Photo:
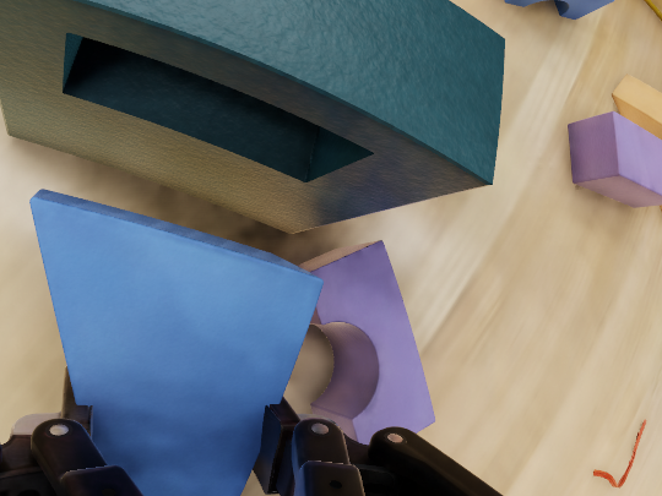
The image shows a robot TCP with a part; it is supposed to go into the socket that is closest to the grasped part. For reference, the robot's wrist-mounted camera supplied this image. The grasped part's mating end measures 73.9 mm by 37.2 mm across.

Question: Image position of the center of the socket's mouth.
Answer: (207, 114)
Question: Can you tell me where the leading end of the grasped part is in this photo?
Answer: (173, 227)
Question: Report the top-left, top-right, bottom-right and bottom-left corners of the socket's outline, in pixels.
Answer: (66, 31), (375, 153), (306, 183), (61, 93)
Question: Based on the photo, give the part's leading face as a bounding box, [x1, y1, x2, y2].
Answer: [30, 187, 326, 279]
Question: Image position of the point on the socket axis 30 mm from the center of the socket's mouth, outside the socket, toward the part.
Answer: (174, 224)
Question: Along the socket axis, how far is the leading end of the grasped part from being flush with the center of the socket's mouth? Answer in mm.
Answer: 29 mm
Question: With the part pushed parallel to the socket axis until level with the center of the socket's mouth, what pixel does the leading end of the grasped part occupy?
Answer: (203, 128)
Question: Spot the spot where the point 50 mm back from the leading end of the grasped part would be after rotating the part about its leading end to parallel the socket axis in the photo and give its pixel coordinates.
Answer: (114, 410)
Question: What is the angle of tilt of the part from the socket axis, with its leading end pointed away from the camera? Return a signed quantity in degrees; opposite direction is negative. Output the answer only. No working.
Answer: -14
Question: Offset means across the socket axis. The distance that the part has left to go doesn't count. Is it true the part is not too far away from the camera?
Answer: No
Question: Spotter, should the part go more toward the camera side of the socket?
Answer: Yes
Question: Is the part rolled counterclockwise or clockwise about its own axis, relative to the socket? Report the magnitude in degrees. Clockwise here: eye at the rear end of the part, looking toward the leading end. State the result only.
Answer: Clockwise, 2°
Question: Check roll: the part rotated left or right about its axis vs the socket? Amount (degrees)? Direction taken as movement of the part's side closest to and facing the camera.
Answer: Right, 2°
